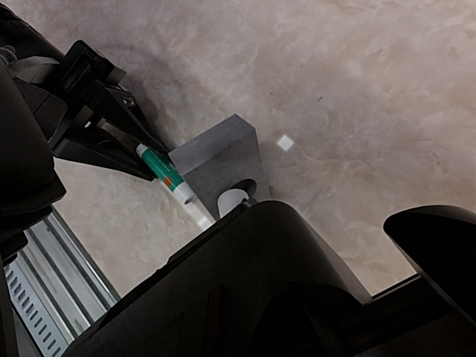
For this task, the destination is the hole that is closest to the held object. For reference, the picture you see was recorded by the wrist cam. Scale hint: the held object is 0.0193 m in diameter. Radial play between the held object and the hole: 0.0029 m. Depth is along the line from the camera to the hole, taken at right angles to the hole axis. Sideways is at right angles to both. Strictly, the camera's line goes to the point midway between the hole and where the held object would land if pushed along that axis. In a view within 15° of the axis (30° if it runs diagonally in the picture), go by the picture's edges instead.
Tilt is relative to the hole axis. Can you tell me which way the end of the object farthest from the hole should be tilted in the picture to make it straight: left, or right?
Right

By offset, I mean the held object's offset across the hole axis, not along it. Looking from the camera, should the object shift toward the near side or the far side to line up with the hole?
Far side

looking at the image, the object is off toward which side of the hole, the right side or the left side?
the left side

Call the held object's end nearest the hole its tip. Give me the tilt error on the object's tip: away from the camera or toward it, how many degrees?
Away from the camera, 11°
